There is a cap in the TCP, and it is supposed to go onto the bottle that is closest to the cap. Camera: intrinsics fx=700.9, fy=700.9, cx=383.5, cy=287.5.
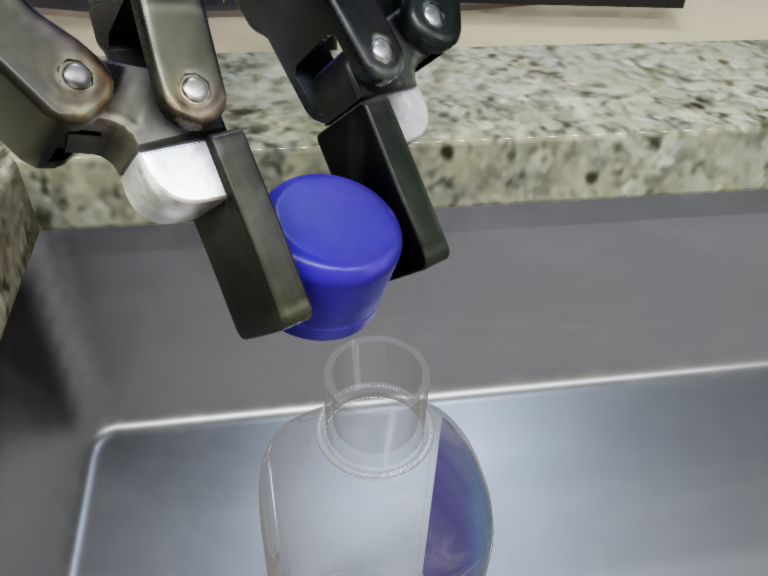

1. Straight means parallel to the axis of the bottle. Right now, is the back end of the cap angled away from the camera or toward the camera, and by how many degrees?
Toward the camera, 9 degrees
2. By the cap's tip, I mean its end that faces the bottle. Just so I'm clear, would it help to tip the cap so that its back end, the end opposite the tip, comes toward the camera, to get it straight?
No
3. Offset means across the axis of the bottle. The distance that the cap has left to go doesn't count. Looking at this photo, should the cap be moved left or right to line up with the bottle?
It should be moved right.
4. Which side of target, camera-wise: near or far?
Far.
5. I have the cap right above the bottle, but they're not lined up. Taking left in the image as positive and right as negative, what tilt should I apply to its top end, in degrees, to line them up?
12°
